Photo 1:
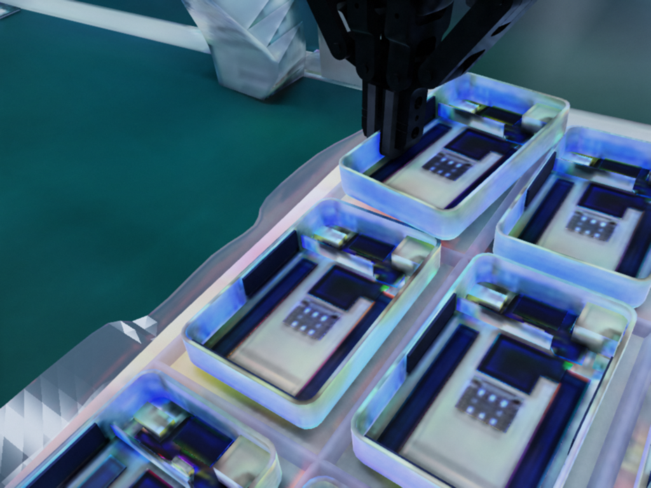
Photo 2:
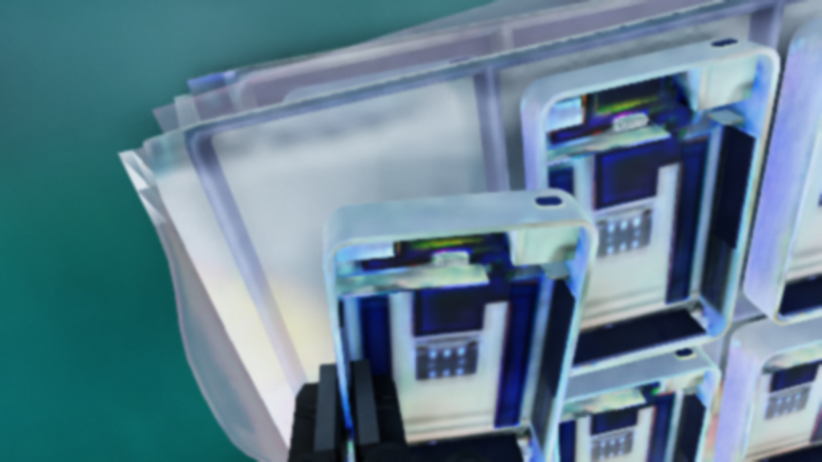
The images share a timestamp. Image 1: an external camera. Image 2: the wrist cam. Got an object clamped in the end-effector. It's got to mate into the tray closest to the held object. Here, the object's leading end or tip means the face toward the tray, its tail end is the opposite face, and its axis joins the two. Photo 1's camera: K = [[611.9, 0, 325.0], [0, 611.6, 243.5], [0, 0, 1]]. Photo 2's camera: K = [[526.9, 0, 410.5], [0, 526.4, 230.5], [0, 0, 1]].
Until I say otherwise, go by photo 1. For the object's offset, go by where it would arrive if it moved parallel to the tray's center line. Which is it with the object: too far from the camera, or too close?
Too close to the camera, 21.3 mm.
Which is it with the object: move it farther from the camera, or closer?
Move it farther from the camera, 21.3 mm.
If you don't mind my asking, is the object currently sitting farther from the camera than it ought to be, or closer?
closer
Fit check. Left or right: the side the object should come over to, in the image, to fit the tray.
Left
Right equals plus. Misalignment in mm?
6.4 mm
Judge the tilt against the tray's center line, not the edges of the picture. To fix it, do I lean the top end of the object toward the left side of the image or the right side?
Right side
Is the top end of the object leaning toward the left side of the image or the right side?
Left side
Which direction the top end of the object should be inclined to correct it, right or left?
It should be inclined to the right.
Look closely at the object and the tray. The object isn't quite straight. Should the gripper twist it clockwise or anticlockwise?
anticlockwise
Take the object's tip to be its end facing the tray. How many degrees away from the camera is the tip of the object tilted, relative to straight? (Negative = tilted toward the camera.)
2°
